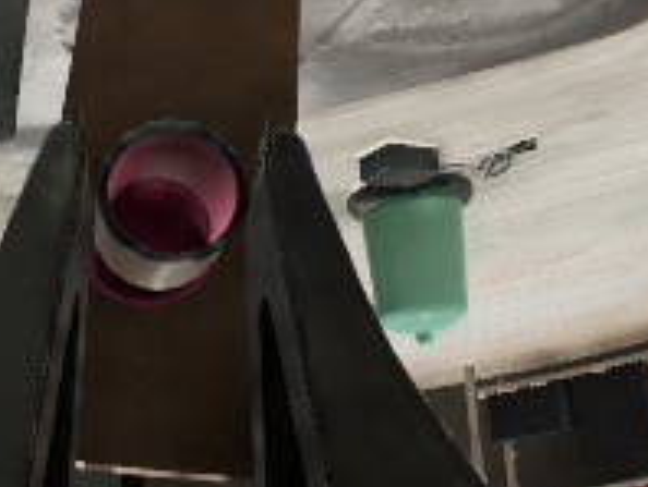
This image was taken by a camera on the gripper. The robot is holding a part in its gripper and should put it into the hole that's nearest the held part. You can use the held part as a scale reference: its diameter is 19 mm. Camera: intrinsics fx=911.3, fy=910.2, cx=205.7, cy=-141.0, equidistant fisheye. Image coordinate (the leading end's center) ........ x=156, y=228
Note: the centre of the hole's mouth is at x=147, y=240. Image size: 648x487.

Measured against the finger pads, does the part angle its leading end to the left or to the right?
Left
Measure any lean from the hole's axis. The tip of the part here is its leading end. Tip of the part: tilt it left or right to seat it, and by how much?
Right by 7.2°
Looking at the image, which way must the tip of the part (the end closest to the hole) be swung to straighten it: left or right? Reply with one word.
right
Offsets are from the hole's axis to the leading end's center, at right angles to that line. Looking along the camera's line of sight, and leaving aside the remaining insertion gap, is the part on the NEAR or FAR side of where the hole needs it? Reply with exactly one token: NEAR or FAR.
NEAR
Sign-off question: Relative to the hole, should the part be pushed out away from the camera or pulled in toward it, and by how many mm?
Out away from the camera, 6.7 mm
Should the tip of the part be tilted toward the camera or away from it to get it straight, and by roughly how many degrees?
Toward the camera, 7.7°
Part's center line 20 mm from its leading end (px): x=169, y=198
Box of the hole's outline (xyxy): [84, 182, 210, 299]
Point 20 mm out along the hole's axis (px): x=137, y=204
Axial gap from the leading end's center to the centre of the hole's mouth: 25.9 mm
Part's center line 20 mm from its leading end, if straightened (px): x=146, y=183
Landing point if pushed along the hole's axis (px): x=167, y=271
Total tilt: 10.5 degrees
